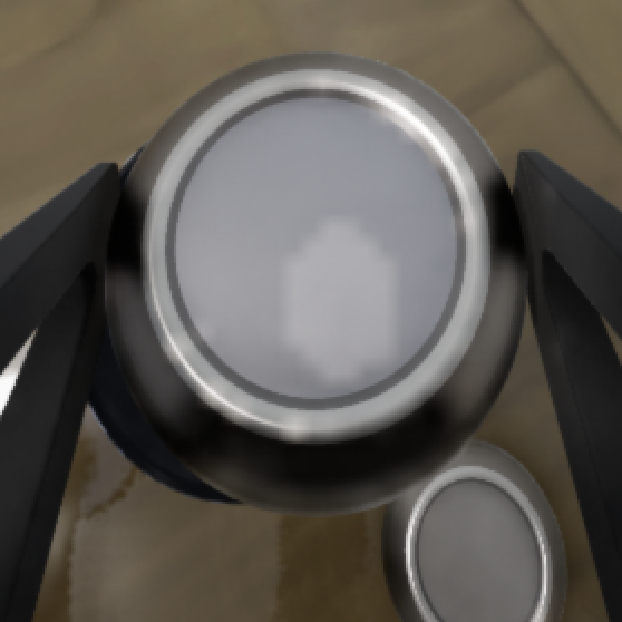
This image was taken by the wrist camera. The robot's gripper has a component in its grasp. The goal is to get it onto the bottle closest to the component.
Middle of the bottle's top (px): (249,272)
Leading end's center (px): (316,248)
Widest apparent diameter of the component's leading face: 451 px
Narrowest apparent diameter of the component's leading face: 409 px
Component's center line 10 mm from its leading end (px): (316,231)
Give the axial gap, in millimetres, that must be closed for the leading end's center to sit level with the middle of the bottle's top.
Unclear from nearly end-on: roughly 2 to 15 mm. A side view would help.
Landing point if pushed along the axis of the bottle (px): (316,254)
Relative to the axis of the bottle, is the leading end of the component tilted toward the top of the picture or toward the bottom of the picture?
Down
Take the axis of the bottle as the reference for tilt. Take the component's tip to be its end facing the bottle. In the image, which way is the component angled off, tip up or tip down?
Tip down
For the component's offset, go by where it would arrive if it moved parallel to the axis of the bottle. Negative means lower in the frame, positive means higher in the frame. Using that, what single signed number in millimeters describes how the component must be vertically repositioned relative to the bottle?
-3 mm
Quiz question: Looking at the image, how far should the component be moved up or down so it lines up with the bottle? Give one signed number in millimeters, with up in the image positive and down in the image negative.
-3 mm
